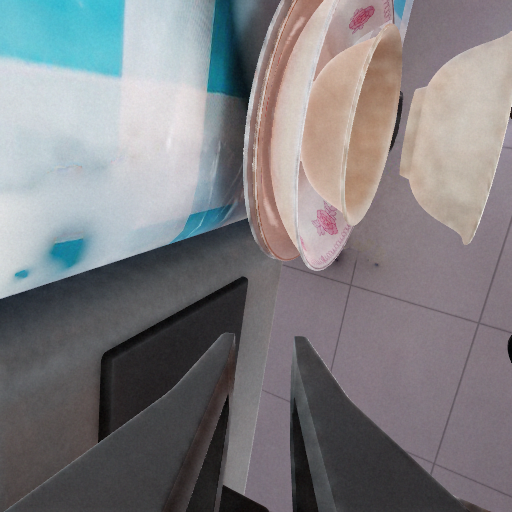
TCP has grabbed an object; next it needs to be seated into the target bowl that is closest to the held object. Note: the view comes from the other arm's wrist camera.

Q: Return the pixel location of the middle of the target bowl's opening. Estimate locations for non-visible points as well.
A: x=375, y=130
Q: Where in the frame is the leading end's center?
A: x=408, y=133
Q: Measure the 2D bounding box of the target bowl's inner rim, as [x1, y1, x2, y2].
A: [345, 30, 401, 217]
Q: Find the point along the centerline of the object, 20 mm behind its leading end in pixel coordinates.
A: x=444, y=137
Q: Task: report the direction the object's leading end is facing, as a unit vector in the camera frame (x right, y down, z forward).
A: [-0.92, -0.19, 0.33]
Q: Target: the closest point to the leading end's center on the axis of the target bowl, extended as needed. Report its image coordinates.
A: x=408, y=135
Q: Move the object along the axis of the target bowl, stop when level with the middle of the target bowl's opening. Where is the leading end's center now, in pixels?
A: x=375, y=128
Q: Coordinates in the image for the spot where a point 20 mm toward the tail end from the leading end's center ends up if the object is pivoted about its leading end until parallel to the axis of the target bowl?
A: x=444, y=138
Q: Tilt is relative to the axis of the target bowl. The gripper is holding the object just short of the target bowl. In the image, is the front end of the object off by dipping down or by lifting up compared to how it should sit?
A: down
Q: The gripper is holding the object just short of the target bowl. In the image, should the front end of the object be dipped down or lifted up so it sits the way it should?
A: up
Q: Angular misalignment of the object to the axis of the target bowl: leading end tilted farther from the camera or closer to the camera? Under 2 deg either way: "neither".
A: closer
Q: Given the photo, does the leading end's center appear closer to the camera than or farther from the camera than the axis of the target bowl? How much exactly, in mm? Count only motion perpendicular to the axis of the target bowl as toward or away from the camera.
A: Hard to tell from this view: somewhere between 11.0 mm closer and 1.0 mm farther. I'd look again from closer, or from another side.
